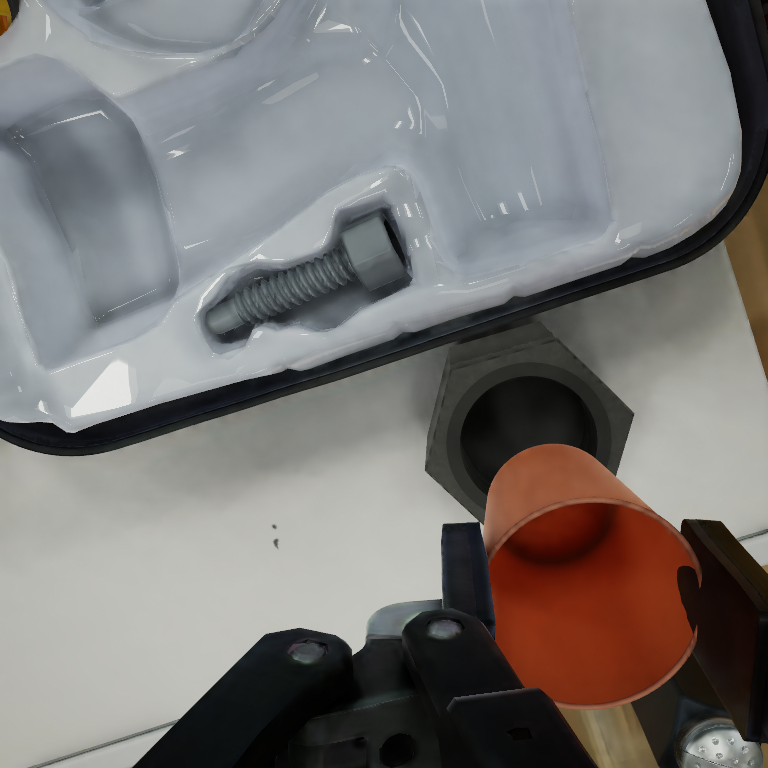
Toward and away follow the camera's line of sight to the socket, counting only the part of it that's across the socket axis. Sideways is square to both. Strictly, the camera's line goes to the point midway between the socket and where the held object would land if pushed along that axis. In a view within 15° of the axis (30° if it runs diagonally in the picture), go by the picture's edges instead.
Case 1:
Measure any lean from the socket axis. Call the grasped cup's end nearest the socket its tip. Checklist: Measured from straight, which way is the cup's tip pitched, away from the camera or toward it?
The tip is pitched 2° toward the camera.
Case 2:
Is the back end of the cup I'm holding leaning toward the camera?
No.
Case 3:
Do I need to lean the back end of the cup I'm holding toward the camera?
Yes.
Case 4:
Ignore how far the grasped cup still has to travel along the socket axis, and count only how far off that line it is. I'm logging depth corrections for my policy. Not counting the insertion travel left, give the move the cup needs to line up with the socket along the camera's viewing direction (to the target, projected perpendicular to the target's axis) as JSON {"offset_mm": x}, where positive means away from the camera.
{"offset_mm": -6.9}
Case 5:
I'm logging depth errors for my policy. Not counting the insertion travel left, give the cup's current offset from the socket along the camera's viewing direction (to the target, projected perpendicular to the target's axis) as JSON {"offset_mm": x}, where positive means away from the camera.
{"offset_mm": 6.9}
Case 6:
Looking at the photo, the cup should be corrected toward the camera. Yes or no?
Yes
